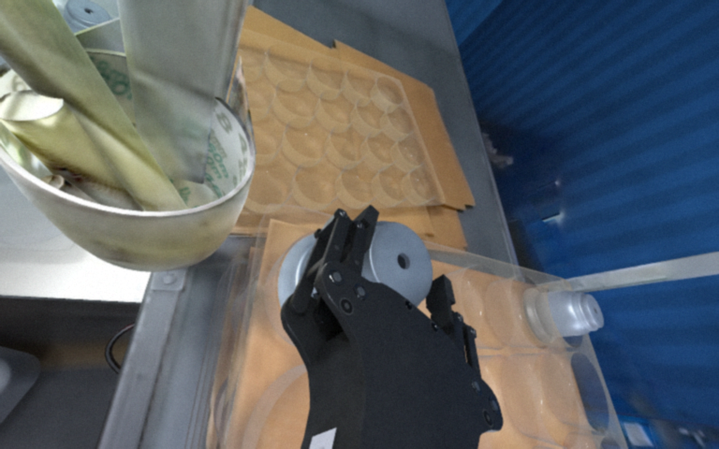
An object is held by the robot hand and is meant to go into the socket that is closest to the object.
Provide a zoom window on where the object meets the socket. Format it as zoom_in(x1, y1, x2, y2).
zoom_in(150, 169, 430, 449)
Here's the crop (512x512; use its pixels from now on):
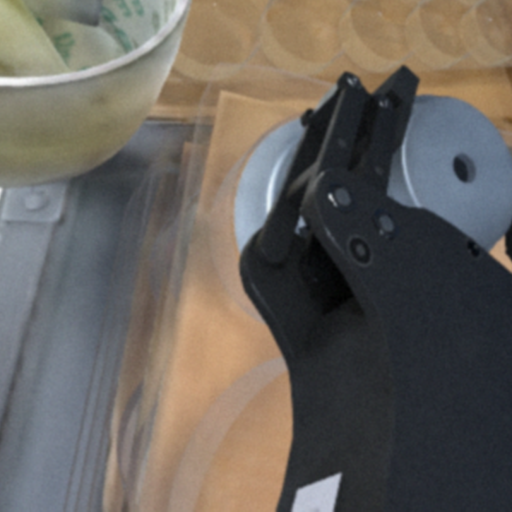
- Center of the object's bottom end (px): [336, 215]
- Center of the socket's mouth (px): [343, 213]
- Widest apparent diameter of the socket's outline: 233 px
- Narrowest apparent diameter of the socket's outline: 199 px
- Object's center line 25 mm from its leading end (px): [367, 203]
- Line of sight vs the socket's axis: 31°
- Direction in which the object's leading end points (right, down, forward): [-0.56, 0.36, 0.75]
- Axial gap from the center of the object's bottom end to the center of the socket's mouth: 1.7 mm
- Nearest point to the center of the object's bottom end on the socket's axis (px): [345, 212]
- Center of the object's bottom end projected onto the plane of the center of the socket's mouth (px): [334, 215]
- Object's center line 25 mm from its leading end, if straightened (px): [366, 204]

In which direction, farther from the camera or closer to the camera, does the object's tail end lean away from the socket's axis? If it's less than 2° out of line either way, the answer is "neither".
neither

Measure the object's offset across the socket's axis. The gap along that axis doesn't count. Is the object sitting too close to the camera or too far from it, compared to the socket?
Too close
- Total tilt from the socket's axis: 1°
